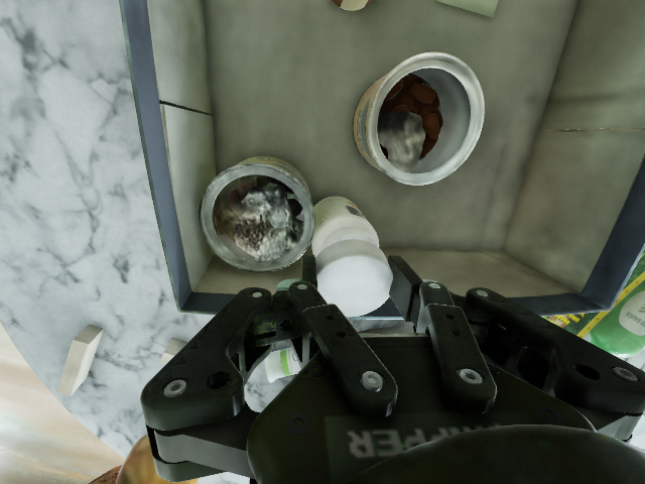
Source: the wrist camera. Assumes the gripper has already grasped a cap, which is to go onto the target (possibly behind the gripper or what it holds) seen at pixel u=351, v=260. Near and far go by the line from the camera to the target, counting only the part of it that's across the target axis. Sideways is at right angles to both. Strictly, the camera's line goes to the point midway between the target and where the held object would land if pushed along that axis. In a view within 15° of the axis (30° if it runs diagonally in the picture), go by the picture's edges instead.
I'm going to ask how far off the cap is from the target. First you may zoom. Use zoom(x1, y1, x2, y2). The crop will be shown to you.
zoom(260, 170, 410, 320)
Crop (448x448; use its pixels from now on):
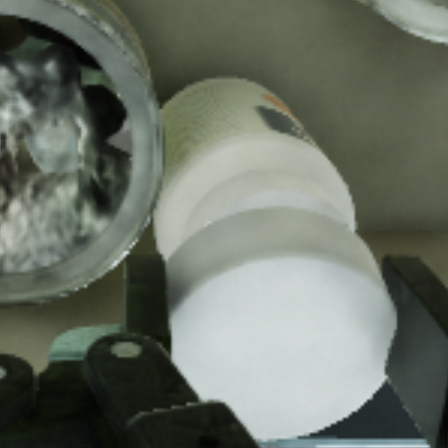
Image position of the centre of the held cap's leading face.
(265, 303)
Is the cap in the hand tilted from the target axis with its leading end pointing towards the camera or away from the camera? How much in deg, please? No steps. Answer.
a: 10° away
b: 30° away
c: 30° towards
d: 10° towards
d
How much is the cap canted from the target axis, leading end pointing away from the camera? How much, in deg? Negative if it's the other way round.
-10
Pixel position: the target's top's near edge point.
(242, 195)
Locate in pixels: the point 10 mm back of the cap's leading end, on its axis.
(273, 336)
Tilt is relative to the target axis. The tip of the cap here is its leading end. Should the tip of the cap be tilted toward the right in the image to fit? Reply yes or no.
no
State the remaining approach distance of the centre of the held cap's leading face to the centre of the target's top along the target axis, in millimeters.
25 mm
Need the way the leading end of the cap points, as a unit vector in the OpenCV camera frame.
[-0.06, -0.54, 0.84]
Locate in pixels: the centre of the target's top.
(273, 271)
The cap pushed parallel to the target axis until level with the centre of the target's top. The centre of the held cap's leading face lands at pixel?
(246, 254)
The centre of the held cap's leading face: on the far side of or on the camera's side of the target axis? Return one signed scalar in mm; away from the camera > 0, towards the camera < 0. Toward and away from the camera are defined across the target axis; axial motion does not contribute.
-7
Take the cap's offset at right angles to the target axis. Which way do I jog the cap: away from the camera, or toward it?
away
